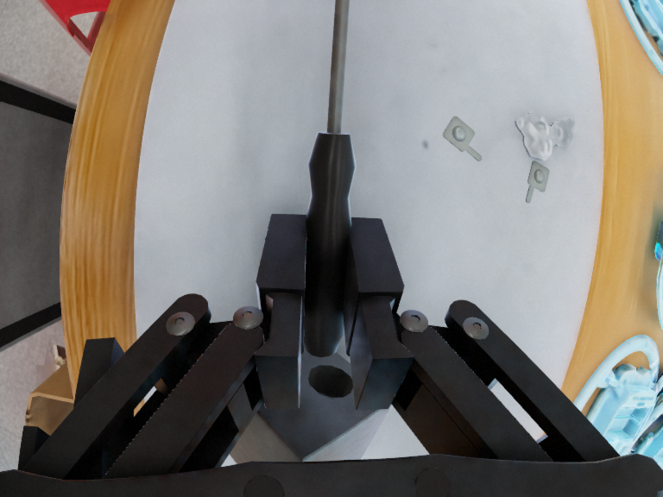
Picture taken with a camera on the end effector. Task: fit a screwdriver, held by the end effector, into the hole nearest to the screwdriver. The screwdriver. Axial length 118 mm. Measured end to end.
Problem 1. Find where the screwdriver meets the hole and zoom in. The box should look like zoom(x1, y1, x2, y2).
zoom(230, 170, 480, 420)
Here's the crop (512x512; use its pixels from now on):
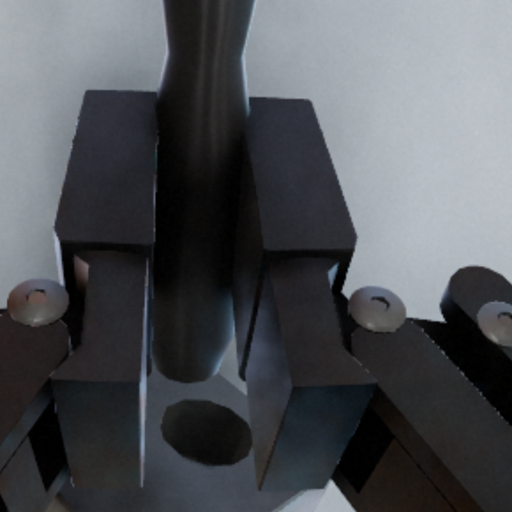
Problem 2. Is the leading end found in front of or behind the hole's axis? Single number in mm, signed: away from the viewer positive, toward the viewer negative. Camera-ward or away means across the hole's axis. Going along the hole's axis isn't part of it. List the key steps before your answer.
Leading end at (186, 366), hole at (207, 431)
Gap along the axis ≈ 11.0 mm
Pushed straight in, it lands at (166, 431)
Its miss has a component of 13.0 px toward the viewer
Scale that way ≈ 5.02 px/mm
Offset = 13.0 / 5.02 = 2.6 mm
Final answer: -2.6
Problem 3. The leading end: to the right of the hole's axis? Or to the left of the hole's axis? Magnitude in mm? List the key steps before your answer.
Leading end at (186, 366), hole at (207, 431)
Gap along the axis ≈ 11.0 mm
Pushed straight in, it lands at (166, 431)
Its miss has a component of 38.4 px to the left
Scale that way ≈ 7.75 px/mm
Offset = 38.4 / 7.75 = 5.0 mm
Final answer: left, 5.0 mm
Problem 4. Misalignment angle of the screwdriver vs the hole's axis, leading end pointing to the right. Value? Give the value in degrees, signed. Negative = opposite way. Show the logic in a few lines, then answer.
Leading end at (186, 366)
30 mm back along its center line: (200, 132)
If it were straight, that would be at (258, 132)
The difference has a component of 52.6 px to the left
At about 10.1 px/mm, that's 52.6 / 10.1 = 5.2 mm
Its back end leans asin(5.2 / 30) = 10° that way, so its leading end points to the right
Final answer: 10
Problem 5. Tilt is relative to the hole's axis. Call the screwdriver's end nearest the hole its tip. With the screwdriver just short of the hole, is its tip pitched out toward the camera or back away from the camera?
Back away from the camera
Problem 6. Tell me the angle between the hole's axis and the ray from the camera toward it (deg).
49°
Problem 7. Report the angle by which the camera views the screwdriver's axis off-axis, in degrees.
48°
